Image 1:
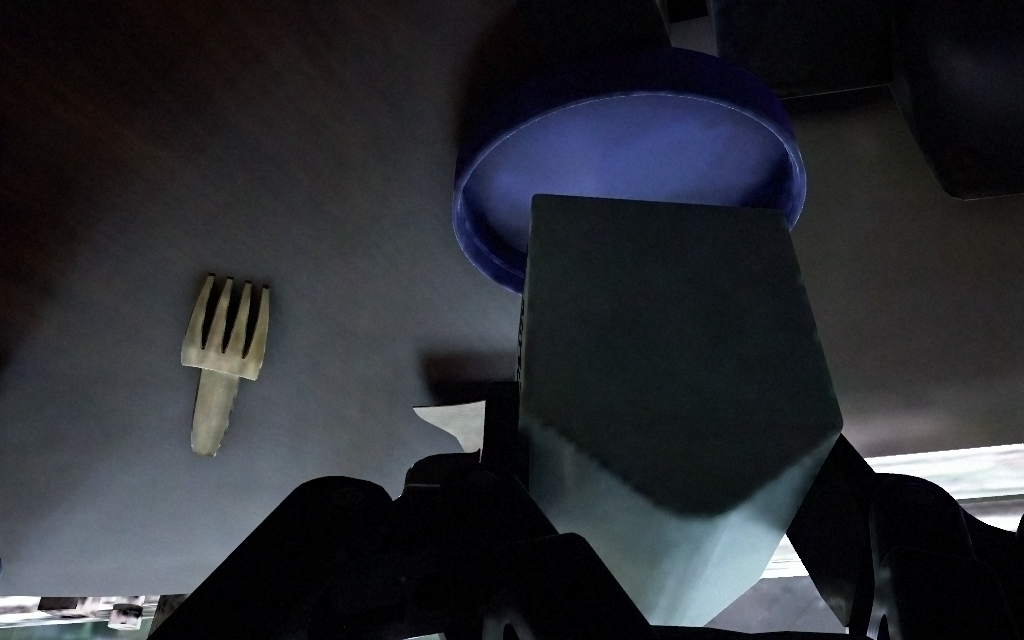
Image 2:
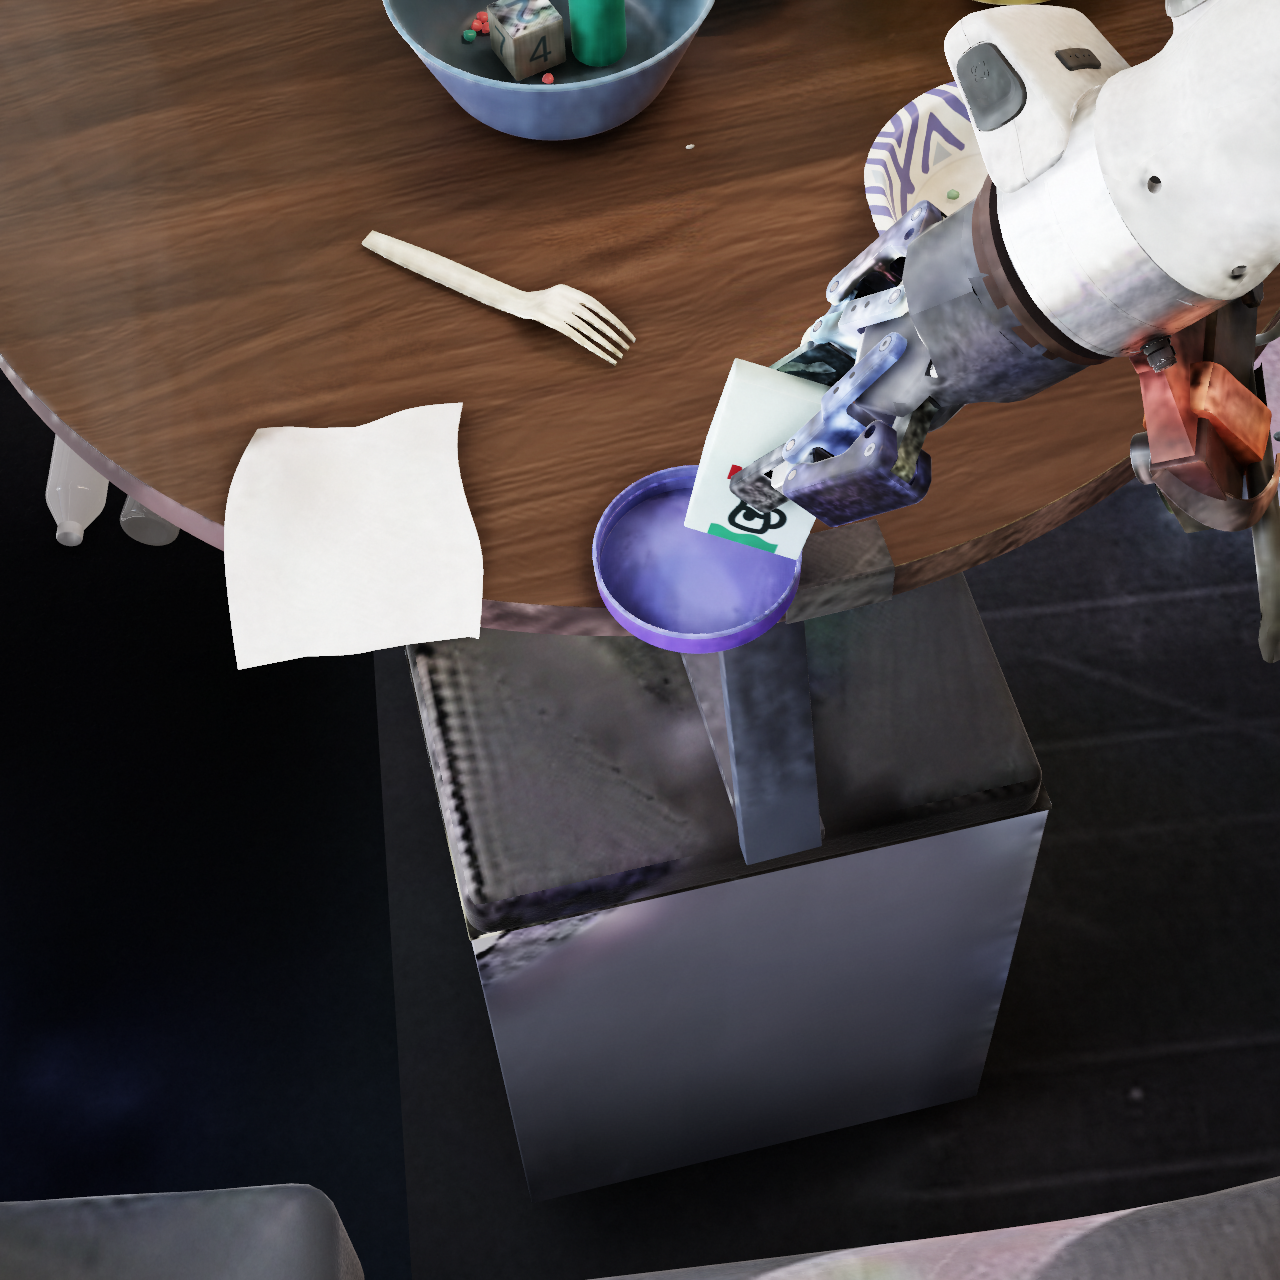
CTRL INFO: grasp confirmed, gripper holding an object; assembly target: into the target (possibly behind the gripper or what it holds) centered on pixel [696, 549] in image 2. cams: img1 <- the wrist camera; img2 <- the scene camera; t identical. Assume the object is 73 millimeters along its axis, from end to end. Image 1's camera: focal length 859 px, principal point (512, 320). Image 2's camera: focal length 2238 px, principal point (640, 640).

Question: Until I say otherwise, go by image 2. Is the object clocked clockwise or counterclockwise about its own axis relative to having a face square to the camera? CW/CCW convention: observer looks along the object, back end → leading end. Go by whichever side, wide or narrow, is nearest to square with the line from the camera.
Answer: counterclockwise
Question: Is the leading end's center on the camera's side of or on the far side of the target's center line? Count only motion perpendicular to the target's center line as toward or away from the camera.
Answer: camera's side
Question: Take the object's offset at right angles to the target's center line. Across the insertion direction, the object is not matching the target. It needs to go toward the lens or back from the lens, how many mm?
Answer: Back from the lens, 0.6 mm.
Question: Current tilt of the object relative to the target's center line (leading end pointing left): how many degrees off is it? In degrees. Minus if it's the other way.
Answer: +13
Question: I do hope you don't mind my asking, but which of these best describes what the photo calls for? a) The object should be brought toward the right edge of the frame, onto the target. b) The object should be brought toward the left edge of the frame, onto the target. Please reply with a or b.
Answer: b
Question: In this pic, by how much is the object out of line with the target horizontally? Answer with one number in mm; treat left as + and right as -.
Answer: -23.7 mm
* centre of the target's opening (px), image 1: (625, 217)
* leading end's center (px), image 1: (637, 290)
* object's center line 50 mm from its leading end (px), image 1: (656, 481)
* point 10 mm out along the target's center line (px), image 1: (628, 247)
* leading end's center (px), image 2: (751, 498)
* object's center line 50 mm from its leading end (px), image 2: (779, 427)
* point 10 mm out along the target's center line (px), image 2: (696, 536)
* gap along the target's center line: 39.0 mm
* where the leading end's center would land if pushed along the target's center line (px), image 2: (750, 550)
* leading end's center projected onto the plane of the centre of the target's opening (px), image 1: (625, 157)
